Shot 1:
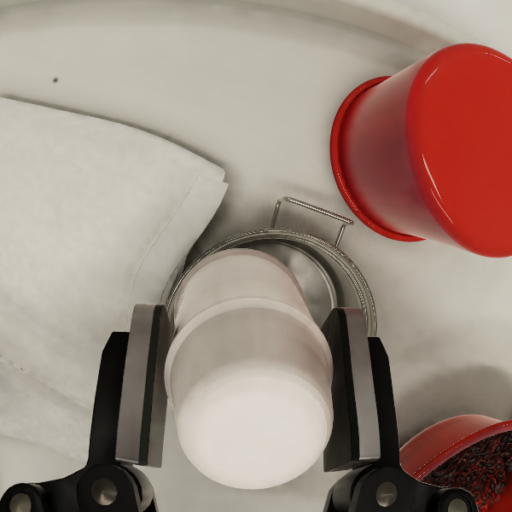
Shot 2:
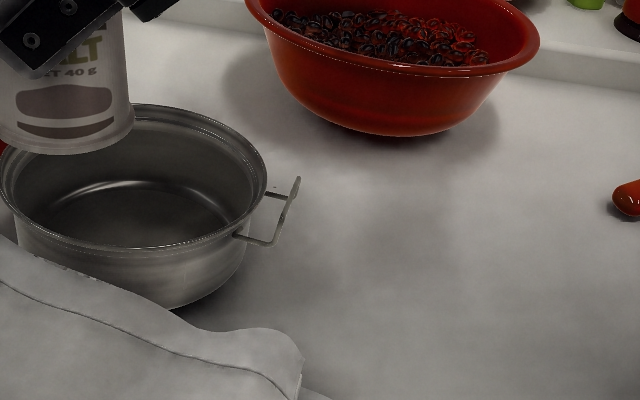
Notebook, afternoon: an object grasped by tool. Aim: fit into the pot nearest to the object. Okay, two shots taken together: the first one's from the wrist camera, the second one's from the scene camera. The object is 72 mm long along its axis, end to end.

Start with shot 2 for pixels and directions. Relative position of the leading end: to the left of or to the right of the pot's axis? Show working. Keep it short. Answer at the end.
Leading end at (64, 119), pot at (137, 166)
Gap along the axis ≈ 28.0 mm
Pushed straight in, it lands at (68, 187)
Its miss has a component of 69.1 px left
Scale that way ≈ 2.84 px/mm
Offset = 69.1 / 2.84 = 24.3 mm
Answer: Left
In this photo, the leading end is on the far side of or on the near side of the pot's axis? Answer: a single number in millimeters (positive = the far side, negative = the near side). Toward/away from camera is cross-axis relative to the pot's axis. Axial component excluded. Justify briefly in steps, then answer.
Shot 2: leading end at (64, 119), pot at (137, 166)
Shot 1: leading end at (240, 313), pot at (273, 341)
Let g be the gap along the axis, d the offset away from shot 2's camera, and s the offset to the right in shot 2
s ≈ -24.4 mm
In shot 2 it looks 15.4 mm out along the axis: 0.84 g + 0.55 d + 0.03 s = 15.4
In shot 1 it looks -7.9 mm across the axis (right is positive): 0.98 d - 0.21 s = -7.9
Solving: g = 27.9 mm, d = -13.3 mm
Answer: -13.3
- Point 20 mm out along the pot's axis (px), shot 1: (279, 361)
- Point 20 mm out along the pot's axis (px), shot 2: (137, 120)
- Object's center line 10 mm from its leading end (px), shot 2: (62, 92)
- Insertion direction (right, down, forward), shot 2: [-0.14, 0.81, 0.57]
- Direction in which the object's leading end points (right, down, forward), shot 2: [-0.13, 0.81, 0.57]
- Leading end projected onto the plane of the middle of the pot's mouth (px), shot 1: (236, 292)
